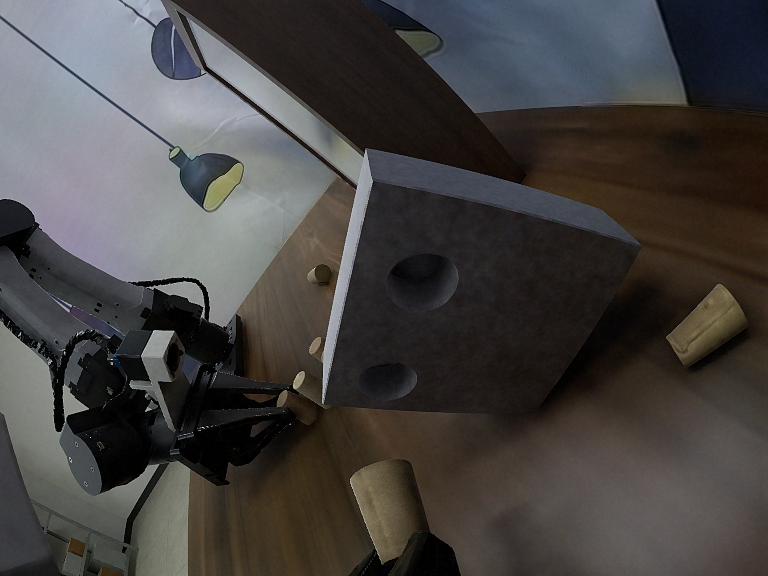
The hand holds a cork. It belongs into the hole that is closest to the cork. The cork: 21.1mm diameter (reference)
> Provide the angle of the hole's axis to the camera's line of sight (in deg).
50°

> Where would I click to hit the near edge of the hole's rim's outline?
x=385, y=362

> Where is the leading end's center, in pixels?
x=380, y=473

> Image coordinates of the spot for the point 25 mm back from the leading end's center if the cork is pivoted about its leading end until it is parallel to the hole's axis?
x=388, y=543

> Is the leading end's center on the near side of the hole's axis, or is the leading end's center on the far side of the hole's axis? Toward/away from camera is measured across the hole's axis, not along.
Far side

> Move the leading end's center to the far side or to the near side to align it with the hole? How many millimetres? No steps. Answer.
Near side, 7.2 mm

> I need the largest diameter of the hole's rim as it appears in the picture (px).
60 px

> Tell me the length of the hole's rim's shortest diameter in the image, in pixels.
38 px

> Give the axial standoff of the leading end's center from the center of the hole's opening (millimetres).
33.7 mm

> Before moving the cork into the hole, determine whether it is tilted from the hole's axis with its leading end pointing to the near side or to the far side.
Near side

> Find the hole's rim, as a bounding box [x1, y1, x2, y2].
[357, 362, 416, 400]

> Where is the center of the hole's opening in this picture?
x=387, y=382

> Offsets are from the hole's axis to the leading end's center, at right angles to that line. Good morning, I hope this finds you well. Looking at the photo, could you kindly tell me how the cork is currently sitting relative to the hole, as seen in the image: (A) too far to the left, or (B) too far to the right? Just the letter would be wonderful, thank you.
A

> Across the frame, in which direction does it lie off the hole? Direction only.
left

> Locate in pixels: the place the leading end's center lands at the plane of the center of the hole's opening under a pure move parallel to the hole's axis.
x=373, y=396

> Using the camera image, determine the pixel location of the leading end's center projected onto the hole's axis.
x=397, y=461

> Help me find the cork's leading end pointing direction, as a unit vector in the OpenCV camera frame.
[-0.28, -0.62, 0.73]

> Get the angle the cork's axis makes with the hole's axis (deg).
12°
